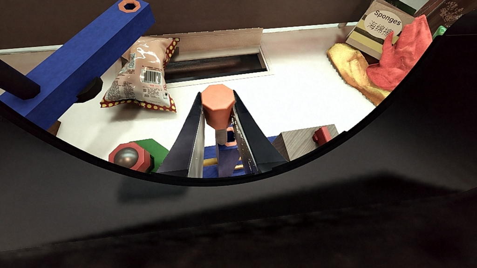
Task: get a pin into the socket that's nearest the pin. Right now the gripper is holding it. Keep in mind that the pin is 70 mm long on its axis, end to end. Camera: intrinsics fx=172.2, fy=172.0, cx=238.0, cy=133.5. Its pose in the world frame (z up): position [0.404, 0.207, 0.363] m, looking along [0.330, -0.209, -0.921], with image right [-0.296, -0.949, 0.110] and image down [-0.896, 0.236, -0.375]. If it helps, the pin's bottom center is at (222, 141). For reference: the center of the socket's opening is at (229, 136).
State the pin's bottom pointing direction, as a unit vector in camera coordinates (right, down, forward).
[-0.05, 0.44, 0.90]
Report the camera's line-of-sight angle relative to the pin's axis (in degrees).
24°
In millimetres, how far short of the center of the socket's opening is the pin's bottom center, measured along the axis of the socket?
Unclear at this size: about 0 to 13 mm. A closer look would help.
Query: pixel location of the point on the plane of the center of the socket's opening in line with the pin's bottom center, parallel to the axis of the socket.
(222, 142)
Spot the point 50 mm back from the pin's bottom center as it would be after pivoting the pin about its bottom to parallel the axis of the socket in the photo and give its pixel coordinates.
(223, 118)
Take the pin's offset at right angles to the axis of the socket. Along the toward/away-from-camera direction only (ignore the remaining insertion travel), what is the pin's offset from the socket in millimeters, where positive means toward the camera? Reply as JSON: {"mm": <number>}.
{"mm": 7}
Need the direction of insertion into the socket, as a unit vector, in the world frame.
[0.00, 0.00, -1.00]
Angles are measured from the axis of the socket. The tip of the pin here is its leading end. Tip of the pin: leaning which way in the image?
Right
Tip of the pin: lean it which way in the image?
Left
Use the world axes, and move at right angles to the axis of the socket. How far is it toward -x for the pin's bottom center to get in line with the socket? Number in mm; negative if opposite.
-4
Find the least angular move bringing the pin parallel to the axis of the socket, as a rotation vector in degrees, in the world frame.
[2, -5, 0]
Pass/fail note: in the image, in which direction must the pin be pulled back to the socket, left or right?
Right
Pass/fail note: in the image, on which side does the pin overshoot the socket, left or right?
Left
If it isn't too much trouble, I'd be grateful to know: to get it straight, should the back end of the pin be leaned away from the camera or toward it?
Toward
